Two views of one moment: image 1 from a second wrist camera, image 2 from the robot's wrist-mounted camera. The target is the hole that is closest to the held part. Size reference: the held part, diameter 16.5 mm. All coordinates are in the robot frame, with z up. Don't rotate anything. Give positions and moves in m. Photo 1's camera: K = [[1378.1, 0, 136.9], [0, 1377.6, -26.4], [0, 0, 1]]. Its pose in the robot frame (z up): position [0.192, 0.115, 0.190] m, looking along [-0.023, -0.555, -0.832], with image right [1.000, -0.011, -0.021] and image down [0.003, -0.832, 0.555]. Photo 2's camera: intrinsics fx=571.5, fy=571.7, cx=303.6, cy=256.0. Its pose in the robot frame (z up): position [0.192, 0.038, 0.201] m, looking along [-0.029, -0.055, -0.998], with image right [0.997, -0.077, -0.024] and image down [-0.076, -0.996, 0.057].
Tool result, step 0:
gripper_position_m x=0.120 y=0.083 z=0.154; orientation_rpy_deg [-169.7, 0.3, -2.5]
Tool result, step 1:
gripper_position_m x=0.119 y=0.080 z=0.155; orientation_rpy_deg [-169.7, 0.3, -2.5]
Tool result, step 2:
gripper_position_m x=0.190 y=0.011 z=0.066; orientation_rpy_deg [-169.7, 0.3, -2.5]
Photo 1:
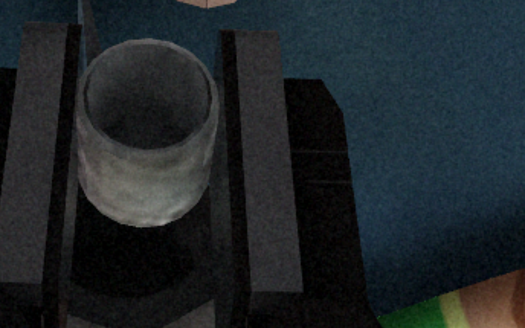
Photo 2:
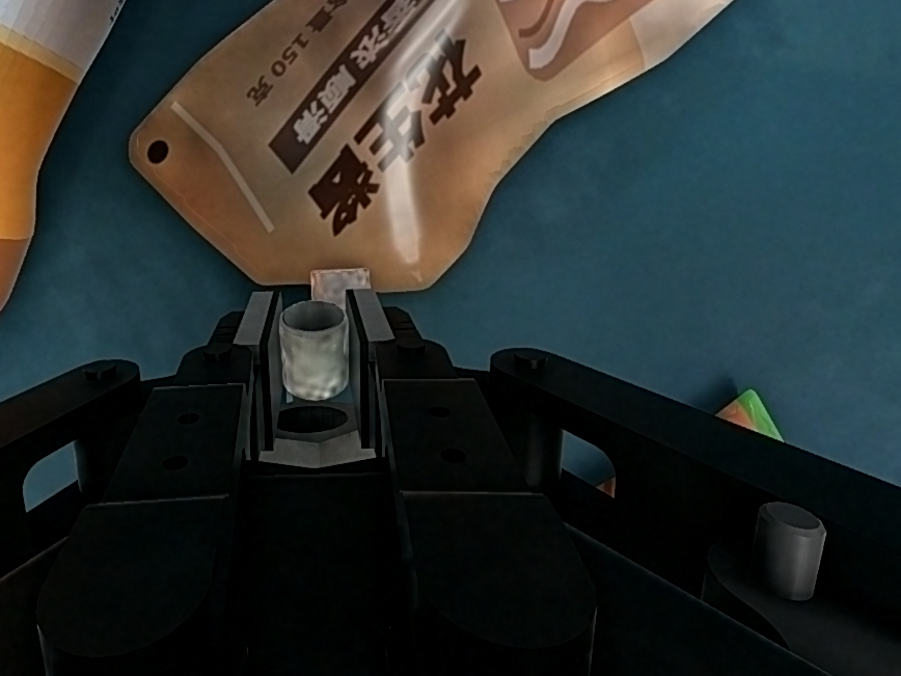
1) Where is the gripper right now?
x=0.190 y=0.011 z=0.066
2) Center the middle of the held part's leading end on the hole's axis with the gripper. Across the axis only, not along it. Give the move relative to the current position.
x=-0.002 y=0.000 z=0.005
